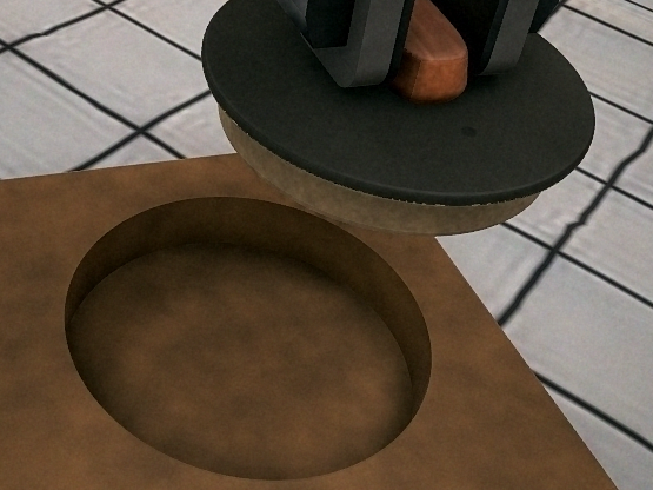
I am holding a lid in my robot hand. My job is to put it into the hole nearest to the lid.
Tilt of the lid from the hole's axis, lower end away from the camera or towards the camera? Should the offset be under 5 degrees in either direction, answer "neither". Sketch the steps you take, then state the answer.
If it were straight, the lid would be seen about 56° from end-on
It's seen about 55° from end-on
Its top leans 56 - 55 = 1° towards the camera, so its lower end points away from the camera
Final answer: neither
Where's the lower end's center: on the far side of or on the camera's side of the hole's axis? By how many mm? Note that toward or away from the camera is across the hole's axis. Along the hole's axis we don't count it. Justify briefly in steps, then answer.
Lower end at (382, 124), hole at (250, 318)
Gap along the axis ≈ 32.9 mm
Pushed straight in, it lands at (337, 271)
Its miss has a component of 68.7 px away from the camera
Scale that way ≈ 4.08 px/mm
Offset = 68.7 / 4.08 = 16.8 mm
Final answer: 16.8 mm to the far side
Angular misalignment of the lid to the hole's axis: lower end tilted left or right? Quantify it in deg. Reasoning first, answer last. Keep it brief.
Lower end at (382, 124)
20 mm back along its center line: (412, 16)
If it were straight, that would be at (414, 15)
The difference has a component of 2.5 px left
At about 6.88 px/mm, that's 2.5 / 6.88 = 0.4 mm
Its top leans asin(0.4 / 20) = 1° that way, so its lower end points right
Final answer: 1 degree right
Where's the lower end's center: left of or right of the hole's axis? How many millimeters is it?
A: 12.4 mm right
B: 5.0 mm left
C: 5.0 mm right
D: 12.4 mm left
A
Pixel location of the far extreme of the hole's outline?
(285, 205)
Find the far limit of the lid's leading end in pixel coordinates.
(399, 42)
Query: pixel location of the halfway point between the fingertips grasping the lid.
(408, 8)
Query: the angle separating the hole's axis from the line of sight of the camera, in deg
44
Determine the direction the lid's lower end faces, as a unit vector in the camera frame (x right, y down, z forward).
[-0.13, 0.78, 0.62]
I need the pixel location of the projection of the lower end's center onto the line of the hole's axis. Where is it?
(286, 165)
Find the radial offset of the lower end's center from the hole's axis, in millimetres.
21.0
